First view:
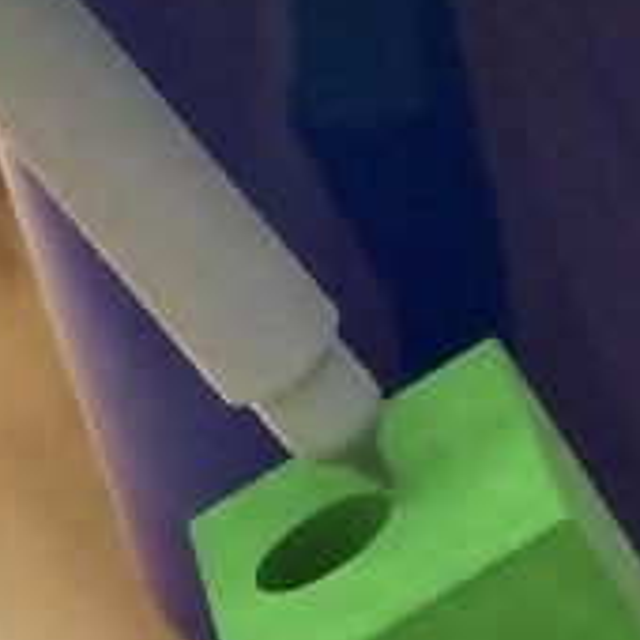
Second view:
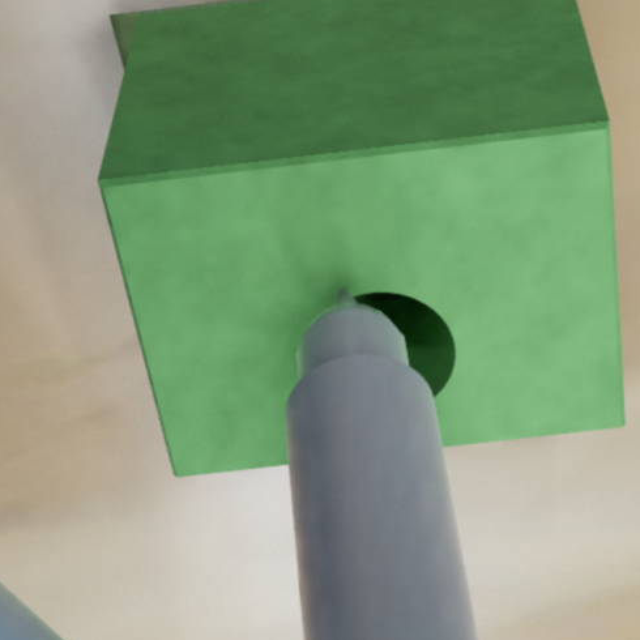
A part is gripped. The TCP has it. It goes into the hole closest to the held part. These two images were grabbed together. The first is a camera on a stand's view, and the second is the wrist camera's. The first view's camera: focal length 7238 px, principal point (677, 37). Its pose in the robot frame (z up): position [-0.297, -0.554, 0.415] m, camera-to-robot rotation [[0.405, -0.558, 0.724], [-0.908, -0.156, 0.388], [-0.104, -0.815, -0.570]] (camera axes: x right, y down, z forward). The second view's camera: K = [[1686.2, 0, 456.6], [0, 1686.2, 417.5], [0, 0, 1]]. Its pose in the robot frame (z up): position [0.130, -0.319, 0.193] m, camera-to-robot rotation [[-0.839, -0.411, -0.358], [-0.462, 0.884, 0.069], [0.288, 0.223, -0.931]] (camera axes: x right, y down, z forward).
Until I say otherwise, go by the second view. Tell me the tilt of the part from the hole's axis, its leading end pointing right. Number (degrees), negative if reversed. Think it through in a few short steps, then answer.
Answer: Leading end at (343, 293)
30 mm back along its center line: (379, 553)
If it were straight, that would be at (342, 528)
The difference has a component of 36.1 px right
At about 14.6 px/mm, that's 36.1 / 14.6 = 2.5 mm
Its rear end leans asin(2.5 / 30) = 5° that way, so its leading end points left
Answer: -5
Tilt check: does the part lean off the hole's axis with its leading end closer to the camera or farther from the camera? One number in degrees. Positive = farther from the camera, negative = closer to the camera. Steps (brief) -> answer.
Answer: If it were straight, the part would be seen about 32° from end-on
It's seen about 37° from end-on
Its rear end leans 37 - 32 = 5° farther from the camera, so its leading end points closer to the camera
Answer: -5
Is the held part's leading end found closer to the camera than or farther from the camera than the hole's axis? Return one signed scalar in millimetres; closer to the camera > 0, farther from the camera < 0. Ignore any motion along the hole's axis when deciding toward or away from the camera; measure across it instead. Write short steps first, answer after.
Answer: The second view: leading end at (343, 293), hole at (380, 356)
The first view: leading end at (391, 486), hole at (323, 542)
Let g be the gap along the axis, d the offset away from the second view's camera, and s the offset to the right in the second view
s ≈ -3.0 mm
In the second view it looks -5.2 mm out along the axis: 0.56 g + 0.83 d + 0.02 s = -5.2
In the first view it looks 0.7 mm out along the axis: 0.93 g + 0.08 d - 0.36 s = 0.7
Solving: g = 0.1 mm, d = -6.3 mm
Answer: +6.3
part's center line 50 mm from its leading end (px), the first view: (16, 33)
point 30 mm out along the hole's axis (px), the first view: (126, 244)
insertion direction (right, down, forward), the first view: [0.50, 0.80, 0.34]
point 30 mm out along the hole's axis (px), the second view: (387, 595)
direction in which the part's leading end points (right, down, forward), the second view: [-0.13, -0.66, 0.74]
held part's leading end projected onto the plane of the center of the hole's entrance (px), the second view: (343, 292)
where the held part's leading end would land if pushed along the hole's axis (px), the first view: (392, 488)
